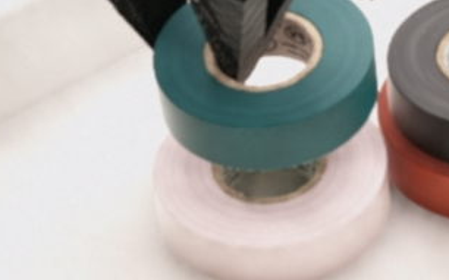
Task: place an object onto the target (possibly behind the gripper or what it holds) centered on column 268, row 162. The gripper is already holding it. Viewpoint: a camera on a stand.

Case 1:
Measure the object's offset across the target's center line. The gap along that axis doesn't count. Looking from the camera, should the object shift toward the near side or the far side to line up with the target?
Near side
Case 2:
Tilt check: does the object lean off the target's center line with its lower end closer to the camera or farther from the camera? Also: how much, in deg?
2° farther
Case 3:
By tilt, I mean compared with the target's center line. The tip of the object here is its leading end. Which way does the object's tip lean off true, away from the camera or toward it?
Away
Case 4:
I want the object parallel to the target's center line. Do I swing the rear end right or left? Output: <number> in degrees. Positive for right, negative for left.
1
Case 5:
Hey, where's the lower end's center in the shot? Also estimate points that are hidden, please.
(268, 92)
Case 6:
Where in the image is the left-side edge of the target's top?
(151, 175)
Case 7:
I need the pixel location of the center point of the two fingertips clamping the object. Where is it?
(202, 64)
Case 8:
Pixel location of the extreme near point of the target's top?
(278, 246)
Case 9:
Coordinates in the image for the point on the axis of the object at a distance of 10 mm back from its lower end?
(265, 69)
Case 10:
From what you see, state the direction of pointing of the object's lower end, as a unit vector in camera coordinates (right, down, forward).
[0.14, 0.71, 0.68]
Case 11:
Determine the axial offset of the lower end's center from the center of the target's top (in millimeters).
20.4
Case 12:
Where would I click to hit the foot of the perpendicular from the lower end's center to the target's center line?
(263, 115)
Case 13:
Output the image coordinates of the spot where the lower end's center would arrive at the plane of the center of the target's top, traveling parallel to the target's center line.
(273, 139)
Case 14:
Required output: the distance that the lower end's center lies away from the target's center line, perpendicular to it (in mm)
11.0
